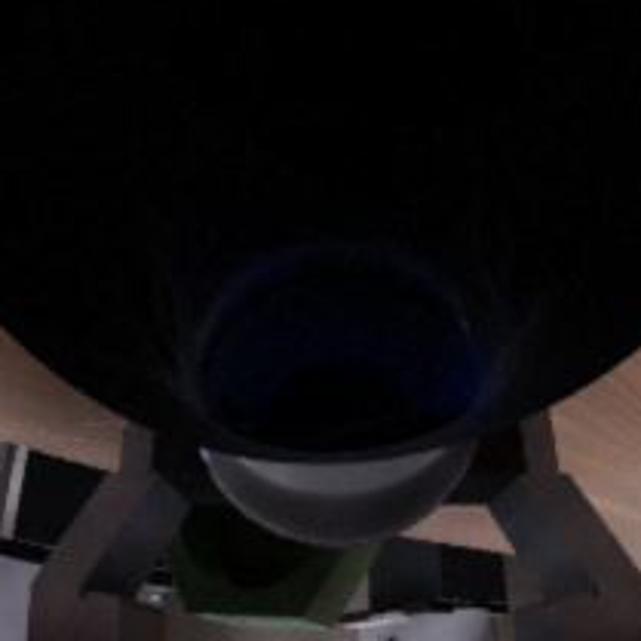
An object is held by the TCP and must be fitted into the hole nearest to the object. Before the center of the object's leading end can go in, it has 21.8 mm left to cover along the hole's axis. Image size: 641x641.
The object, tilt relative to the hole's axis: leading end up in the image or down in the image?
up

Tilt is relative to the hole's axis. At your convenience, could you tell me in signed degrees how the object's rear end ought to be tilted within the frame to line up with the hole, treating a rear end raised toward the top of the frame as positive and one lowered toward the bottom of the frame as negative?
+13°

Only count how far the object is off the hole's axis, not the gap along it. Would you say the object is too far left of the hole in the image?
No

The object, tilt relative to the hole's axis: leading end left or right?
left

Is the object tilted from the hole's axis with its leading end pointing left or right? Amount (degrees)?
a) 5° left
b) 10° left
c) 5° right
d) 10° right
b

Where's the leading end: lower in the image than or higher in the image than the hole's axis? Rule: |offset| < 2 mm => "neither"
higher

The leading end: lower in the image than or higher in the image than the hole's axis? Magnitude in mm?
higher, 5.1 mm
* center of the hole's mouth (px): (248,513)
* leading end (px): (338,460)
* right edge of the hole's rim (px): (323,512)
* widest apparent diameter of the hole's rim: 150 px
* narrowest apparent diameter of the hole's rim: 138 px
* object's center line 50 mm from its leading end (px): (338,408)
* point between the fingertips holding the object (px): (339,377)
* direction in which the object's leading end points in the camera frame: [-0.05, 0.24, 0.97]
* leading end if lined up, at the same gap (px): (217,486)
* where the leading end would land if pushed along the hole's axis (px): (353,492)
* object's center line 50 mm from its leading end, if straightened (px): (274,326)
